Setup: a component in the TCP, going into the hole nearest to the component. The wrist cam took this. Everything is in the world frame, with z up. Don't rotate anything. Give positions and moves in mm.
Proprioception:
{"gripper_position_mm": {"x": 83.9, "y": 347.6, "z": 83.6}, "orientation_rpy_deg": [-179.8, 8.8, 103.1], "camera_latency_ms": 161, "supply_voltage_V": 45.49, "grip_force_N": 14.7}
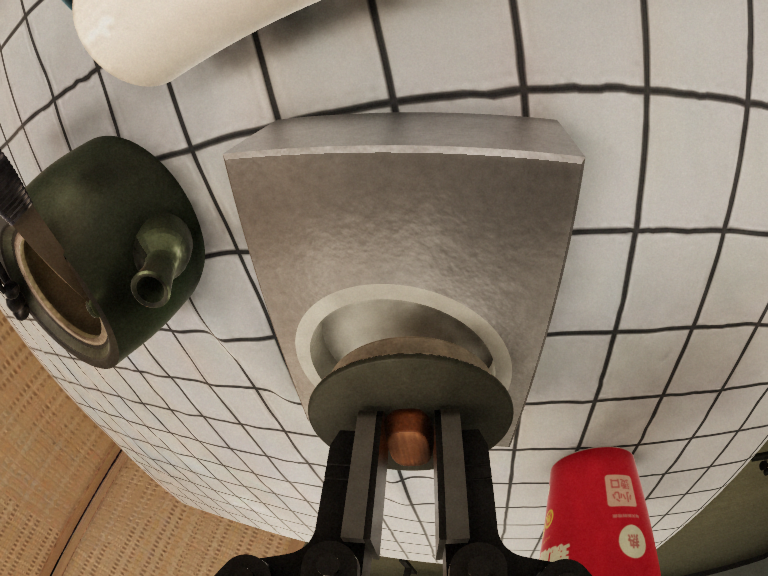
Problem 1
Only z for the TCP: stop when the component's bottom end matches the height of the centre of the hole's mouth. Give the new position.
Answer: {"x": 83.9, "y": 347.6, "z": 76.0}
